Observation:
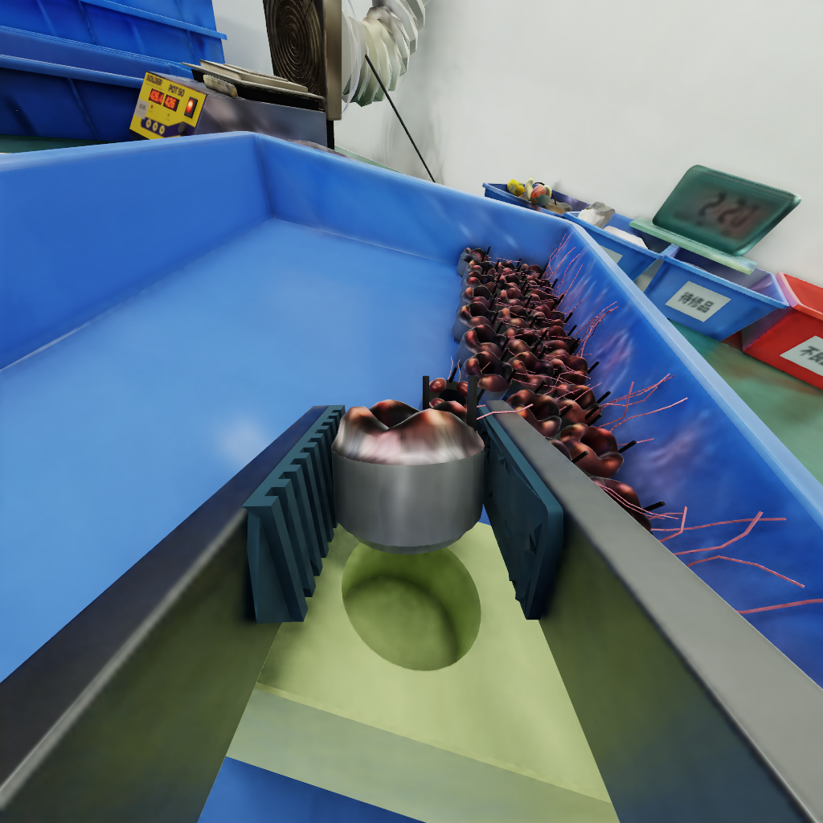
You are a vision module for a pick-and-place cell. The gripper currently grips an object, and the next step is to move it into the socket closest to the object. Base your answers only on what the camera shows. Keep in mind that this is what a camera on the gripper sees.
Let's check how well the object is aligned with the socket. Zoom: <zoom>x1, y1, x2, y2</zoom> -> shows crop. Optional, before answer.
<zoom>180, 260, 660, 740</zoom>
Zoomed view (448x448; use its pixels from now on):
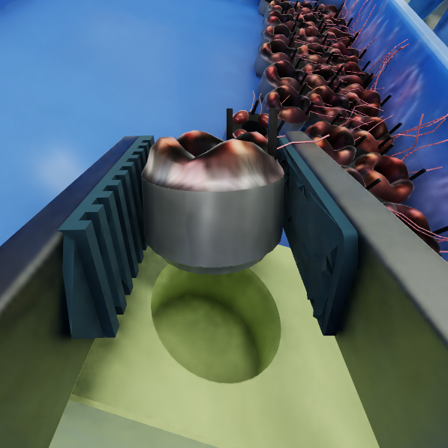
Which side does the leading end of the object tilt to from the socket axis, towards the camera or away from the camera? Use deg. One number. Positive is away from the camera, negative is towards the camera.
-6.3
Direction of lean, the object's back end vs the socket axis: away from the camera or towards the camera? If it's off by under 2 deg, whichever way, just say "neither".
Away
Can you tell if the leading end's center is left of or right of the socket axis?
Left
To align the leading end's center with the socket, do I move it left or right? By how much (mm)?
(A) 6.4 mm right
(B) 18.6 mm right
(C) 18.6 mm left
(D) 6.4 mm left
A
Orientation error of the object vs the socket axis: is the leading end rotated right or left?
Right
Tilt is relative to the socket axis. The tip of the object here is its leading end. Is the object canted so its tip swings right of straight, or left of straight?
Right
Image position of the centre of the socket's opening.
(217,301)
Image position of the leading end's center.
(213,237)
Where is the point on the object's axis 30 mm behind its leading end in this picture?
(212,127)
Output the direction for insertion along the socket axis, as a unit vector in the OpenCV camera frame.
[-0.25, 0.92, 0.30]
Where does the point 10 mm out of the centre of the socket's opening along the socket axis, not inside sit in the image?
(226,275)
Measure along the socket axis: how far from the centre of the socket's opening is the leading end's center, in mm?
19.3 mm
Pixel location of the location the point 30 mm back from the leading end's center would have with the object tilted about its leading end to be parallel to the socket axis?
(245,134)
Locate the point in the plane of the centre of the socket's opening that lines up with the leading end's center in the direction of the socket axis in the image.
(197,290)
